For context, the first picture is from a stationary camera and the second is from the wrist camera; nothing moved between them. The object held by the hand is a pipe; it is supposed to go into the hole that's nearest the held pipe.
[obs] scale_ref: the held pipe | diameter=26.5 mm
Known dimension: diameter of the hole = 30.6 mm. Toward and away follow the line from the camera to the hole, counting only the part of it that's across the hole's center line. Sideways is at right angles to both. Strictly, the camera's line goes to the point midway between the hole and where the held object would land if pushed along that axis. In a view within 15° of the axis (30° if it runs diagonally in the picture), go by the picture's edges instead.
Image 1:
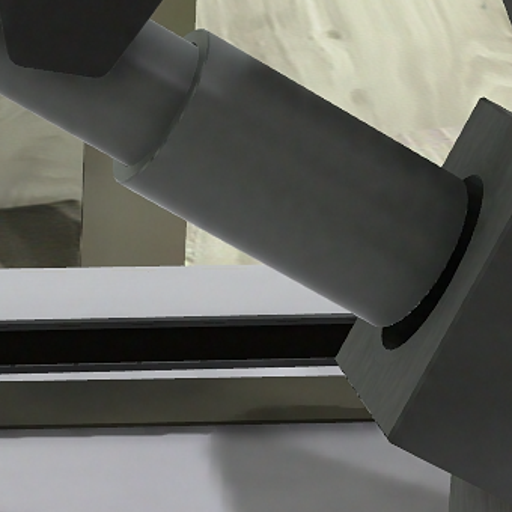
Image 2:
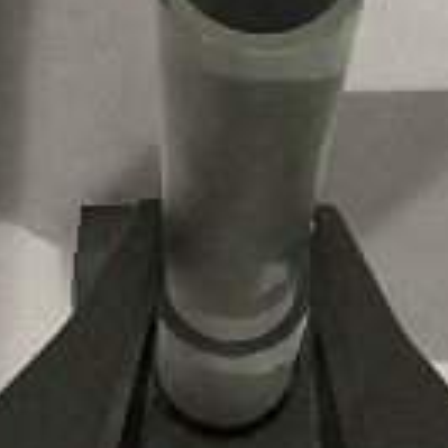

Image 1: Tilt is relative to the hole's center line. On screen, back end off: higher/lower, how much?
Higher, 2°
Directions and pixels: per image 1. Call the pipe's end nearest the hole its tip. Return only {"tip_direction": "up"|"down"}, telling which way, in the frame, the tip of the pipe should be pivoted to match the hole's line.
{"tip_direction": "up"}
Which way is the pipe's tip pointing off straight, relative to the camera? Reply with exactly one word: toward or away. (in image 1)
away
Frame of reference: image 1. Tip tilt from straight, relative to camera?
7° away from the camera.
